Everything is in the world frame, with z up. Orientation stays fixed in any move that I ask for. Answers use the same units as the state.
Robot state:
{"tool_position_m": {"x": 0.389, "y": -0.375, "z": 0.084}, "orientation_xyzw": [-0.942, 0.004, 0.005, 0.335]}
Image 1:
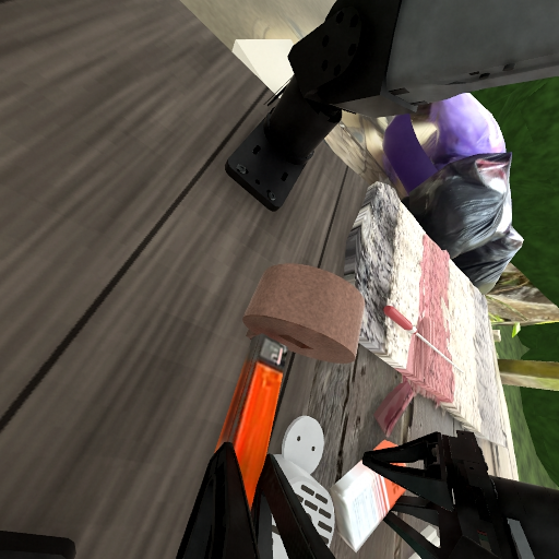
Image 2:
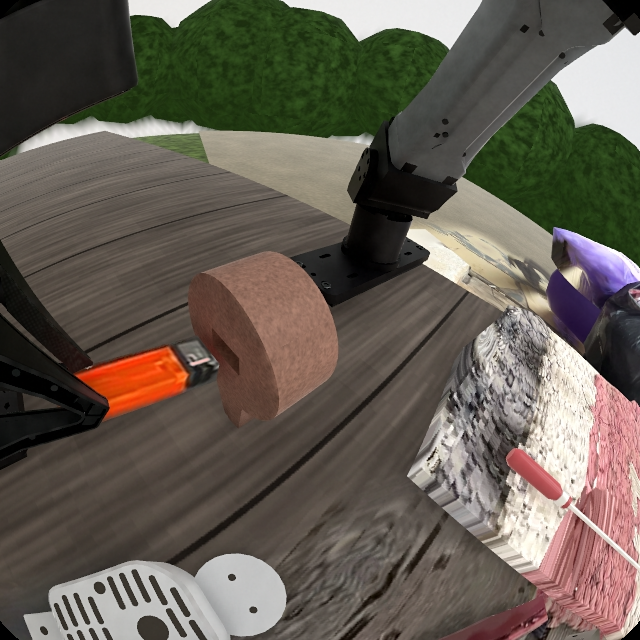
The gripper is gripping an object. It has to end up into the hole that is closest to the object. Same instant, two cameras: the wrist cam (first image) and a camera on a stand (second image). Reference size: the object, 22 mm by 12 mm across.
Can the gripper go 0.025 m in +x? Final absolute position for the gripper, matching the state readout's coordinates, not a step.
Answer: {"x": 0.414, "y": -0.375, "z": 0.084}
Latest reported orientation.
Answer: [-0.942, 0.004, 0.005, 0.335]
